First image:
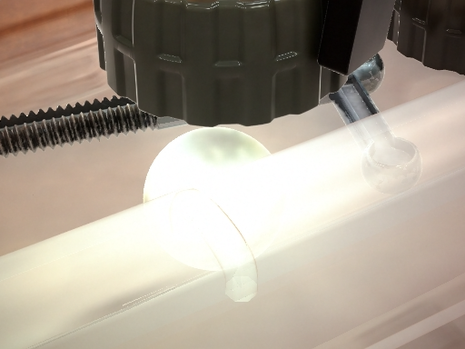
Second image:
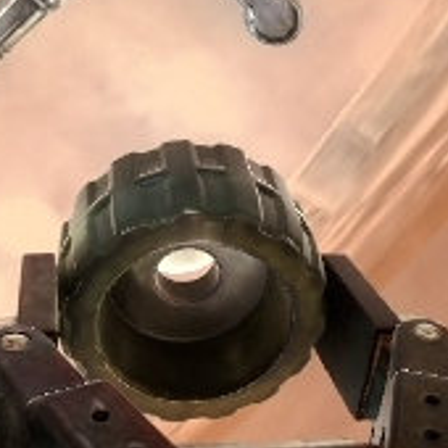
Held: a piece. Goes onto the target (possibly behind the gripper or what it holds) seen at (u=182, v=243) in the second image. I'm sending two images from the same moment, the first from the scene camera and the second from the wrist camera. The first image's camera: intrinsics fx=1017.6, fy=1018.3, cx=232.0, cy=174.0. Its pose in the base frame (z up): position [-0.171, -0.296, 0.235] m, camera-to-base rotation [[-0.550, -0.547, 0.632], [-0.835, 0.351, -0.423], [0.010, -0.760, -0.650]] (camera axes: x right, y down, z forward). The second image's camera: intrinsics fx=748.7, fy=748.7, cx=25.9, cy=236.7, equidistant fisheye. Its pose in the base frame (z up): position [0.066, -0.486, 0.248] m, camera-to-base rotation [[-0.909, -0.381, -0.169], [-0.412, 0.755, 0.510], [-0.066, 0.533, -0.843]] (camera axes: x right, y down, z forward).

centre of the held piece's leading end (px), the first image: [226, 55]
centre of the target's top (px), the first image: [215, 143]
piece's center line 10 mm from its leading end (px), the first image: [226, 19]
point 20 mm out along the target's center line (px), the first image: [215, 76]
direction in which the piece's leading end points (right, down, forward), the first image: [0.01, 0.78, 0.62]
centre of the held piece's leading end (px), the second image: [184, 253]
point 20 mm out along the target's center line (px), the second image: [190, 286]
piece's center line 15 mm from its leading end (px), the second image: [189, 289]
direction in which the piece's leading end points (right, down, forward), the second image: [0.10, -0.52, 0.85]
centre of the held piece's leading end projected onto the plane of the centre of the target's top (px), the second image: [175, 212]
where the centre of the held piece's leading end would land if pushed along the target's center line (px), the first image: [226, 120]

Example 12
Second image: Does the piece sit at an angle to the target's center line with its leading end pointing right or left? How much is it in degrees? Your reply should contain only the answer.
right, 2°

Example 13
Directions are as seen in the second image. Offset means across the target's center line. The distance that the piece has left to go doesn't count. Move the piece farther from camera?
Yes

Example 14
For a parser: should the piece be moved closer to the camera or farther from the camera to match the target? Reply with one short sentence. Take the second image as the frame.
It should be moved farther from the camera.

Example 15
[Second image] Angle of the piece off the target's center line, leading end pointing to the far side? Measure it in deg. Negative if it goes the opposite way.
+2

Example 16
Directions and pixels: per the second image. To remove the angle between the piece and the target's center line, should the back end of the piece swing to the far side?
yes

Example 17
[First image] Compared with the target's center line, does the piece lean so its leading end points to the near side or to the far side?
near side

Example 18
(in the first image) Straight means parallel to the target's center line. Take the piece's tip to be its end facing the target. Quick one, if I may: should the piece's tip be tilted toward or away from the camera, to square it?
Away
